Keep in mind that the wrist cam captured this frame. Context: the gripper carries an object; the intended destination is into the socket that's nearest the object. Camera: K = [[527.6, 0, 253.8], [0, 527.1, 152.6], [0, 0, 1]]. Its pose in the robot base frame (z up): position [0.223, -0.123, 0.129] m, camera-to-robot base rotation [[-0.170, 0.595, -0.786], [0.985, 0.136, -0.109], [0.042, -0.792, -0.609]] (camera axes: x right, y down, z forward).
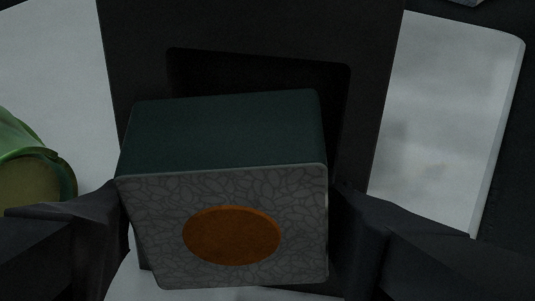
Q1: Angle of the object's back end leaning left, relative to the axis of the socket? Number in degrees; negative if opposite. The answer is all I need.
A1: -10
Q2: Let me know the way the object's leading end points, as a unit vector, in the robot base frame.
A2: [-0.98, -0.17, 0.13]
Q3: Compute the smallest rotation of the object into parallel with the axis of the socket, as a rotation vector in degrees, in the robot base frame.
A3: [0, -7, -9]
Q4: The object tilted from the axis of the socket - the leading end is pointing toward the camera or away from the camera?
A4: toward
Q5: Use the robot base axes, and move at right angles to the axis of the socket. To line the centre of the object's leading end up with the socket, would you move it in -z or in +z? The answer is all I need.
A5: +z
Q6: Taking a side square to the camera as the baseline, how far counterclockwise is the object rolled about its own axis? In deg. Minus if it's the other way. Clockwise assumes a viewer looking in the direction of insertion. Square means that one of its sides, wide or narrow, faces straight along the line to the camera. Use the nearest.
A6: 9
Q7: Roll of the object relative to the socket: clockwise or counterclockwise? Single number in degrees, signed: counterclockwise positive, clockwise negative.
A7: 7
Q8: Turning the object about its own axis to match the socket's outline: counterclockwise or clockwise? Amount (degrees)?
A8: clockwise, 7 degrees
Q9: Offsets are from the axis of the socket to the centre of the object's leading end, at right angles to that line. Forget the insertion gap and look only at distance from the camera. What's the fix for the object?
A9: Move it toward the camera.
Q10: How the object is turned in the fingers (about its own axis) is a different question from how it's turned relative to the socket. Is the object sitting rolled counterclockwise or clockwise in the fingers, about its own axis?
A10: counterclockwise
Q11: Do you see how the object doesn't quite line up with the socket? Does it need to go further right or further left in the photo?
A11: It needs to go further right.
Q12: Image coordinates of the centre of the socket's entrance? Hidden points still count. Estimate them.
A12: (254, 132)
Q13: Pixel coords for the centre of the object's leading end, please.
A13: (235, 156)
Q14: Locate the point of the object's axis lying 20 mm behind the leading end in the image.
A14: (232, 230)
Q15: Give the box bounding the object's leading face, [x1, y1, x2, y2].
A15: [131, 82, 320, 213]
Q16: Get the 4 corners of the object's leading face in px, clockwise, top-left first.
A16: (131, 97), (317, 82), (320, 203), (170, 213)
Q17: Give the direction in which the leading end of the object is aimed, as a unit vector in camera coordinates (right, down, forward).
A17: [0.01, -0.71, 0.71]
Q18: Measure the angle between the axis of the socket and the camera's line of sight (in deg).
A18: 36 degrees
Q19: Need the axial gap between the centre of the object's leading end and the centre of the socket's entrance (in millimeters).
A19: 5.7 mm
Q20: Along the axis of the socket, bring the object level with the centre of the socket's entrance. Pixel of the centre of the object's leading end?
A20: (239, 140)
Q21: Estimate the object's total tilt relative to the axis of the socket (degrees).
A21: 12 degrees
